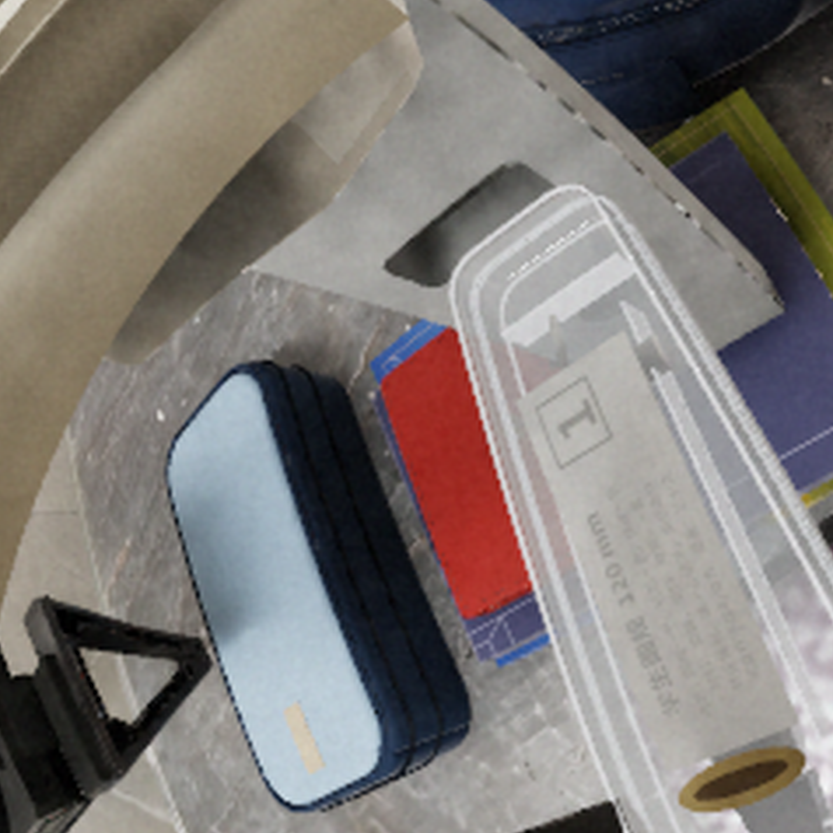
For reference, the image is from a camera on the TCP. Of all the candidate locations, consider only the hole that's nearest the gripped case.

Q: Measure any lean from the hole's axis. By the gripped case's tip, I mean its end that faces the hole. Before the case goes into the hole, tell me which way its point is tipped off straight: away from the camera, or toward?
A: Away

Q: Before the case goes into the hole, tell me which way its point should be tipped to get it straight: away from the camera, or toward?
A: Toward

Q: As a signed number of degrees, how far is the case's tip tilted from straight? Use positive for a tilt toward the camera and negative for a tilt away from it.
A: -3°

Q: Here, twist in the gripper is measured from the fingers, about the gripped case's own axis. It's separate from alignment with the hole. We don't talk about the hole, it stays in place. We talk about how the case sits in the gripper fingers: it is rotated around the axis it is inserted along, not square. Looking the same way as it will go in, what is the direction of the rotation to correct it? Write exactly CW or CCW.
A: CW

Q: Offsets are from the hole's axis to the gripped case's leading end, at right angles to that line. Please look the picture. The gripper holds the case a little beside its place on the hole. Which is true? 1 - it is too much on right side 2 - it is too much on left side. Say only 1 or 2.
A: 1

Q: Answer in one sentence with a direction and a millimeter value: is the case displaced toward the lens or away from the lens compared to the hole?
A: It is displaced 8.1 mm toward the lens.

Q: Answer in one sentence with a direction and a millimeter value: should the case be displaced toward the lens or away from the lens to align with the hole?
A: It should be displaced 8.1 mm away from the lens.
